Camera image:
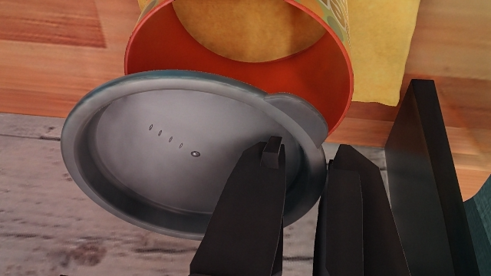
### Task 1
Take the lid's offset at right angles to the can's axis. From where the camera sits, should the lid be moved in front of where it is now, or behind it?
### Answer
in front

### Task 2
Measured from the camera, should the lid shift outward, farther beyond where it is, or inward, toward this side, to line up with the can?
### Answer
Inward

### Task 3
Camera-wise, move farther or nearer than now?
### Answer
Nearer

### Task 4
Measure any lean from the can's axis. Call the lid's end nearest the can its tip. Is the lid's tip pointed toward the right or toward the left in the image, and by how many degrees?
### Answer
Toward the left, 2°

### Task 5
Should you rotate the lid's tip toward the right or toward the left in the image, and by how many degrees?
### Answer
Toward the right, 2°

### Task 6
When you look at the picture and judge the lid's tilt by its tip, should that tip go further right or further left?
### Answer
The tip should go further right.

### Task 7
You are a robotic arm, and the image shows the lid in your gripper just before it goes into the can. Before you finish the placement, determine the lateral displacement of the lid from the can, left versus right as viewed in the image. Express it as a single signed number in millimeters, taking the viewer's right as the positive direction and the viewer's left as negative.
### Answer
-7 mm
